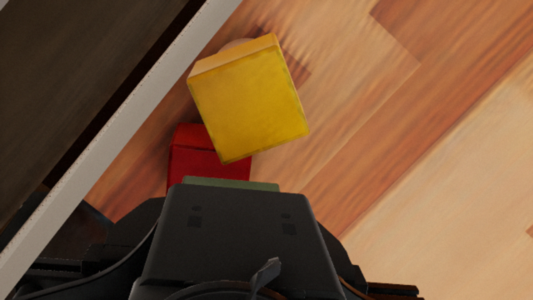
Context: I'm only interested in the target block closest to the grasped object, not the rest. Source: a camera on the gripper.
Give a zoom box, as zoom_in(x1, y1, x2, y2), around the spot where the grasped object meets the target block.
zoom_in(130, 30, 400, 300)
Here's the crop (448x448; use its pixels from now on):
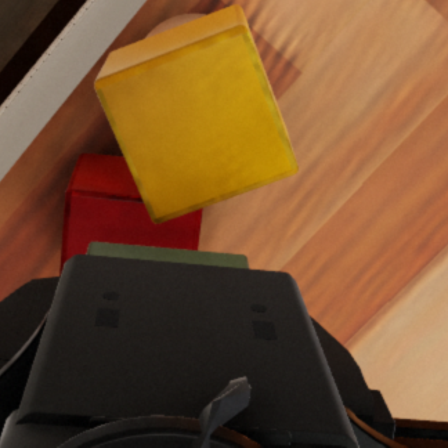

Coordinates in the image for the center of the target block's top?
(128, 259)

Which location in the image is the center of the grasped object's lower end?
(162, 318)

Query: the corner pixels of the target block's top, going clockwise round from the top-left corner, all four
(64, 189), (204, 203), (189, 325), (56, 313)

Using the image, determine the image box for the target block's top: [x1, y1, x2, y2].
[56, 189, 204, 325]

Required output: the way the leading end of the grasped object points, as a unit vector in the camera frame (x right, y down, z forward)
[-0.04, -0.33, 0.94]

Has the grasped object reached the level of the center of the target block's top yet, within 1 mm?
no

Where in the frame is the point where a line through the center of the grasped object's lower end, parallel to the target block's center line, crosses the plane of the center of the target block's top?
(165, 251)

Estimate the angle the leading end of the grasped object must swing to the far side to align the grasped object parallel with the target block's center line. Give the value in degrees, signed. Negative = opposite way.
0

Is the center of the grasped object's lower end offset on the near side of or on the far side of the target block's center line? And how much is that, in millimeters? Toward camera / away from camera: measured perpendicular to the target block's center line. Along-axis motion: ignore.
near side, 2.8 mm
